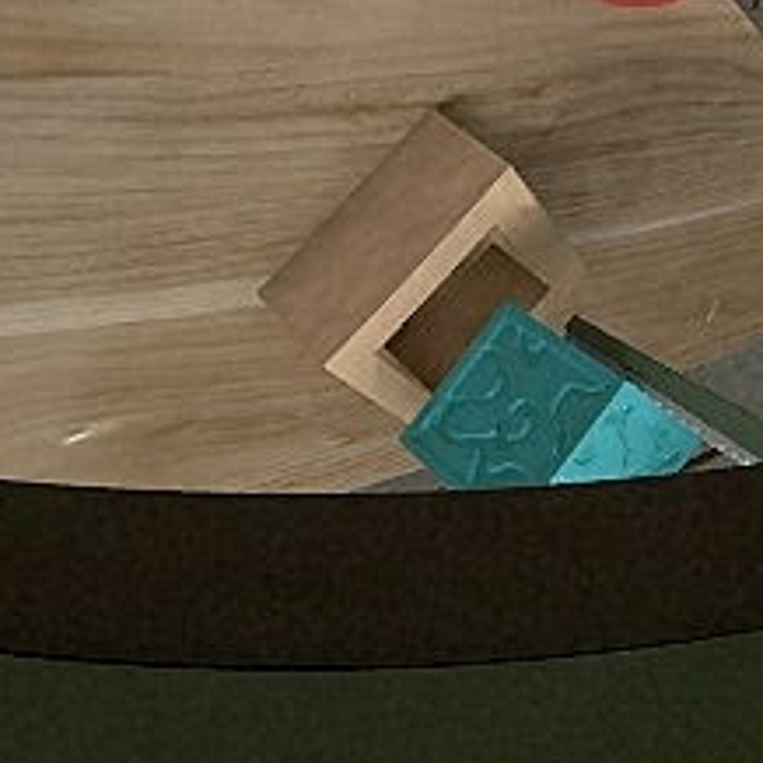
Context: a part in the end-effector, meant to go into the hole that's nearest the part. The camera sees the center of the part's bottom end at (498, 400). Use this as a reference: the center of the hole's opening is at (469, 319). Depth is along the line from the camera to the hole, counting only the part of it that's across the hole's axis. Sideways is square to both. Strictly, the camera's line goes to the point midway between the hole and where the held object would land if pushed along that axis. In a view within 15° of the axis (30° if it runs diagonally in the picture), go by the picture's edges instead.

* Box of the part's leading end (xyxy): [396, 299, 589, 489]
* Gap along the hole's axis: 28.0 mm
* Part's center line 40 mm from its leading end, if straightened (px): (591, 483)
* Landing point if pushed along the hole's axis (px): (440, 346)
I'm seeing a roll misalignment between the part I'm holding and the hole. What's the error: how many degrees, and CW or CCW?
4° CCW
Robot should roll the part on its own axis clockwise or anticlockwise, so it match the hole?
clockwise
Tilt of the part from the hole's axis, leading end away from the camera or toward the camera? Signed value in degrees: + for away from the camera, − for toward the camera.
12
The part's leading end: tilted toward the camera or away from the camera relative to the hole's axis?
Away
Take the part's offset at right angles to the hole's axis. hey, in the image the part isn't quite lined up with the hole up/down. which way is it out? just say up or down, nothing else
down
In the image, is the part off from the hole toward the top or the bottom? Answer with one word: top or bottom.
bottom
